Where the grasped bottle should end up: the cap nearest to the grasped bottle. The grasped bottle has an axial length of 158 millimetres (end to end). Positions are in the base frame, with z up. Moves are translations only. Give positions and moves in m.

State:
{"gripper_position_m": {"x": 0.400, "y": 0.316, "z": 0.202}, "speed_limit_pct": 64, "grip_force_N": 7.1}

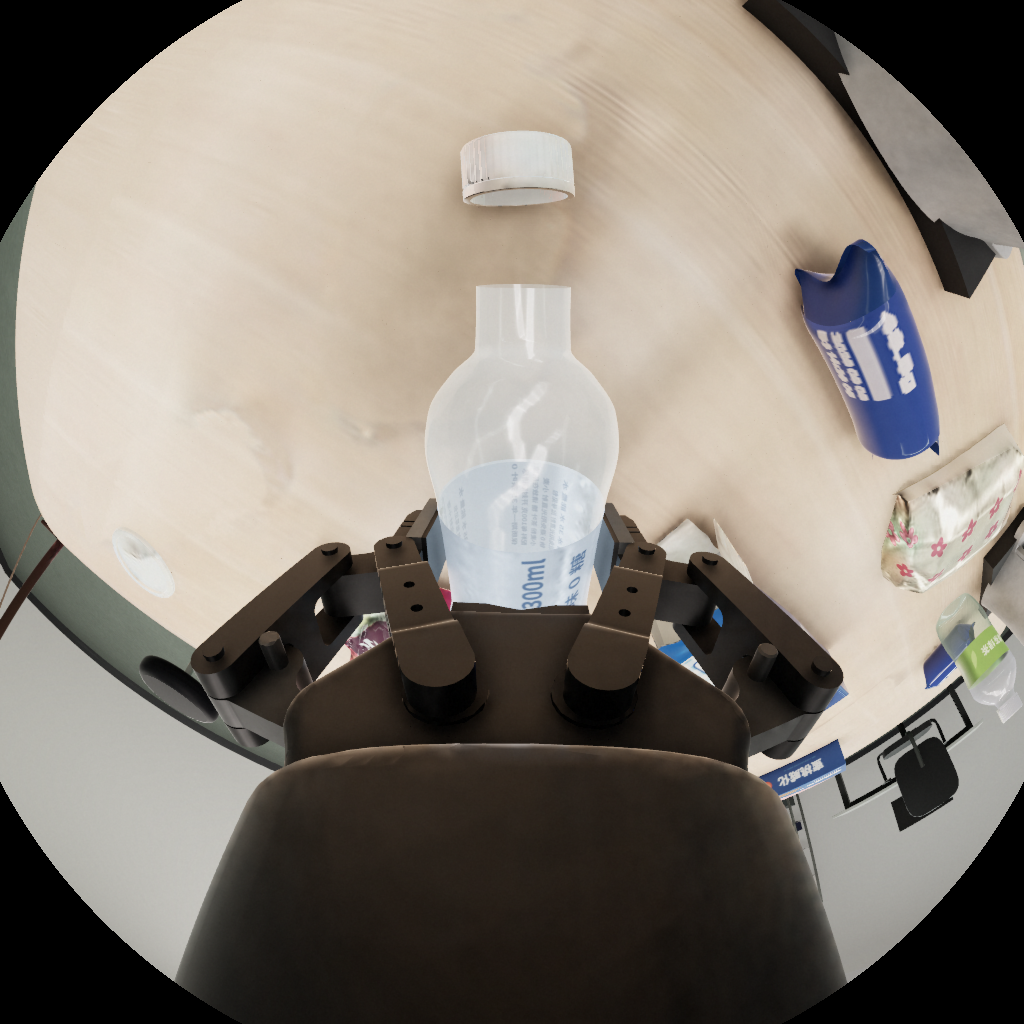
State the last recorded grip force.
7.1 N
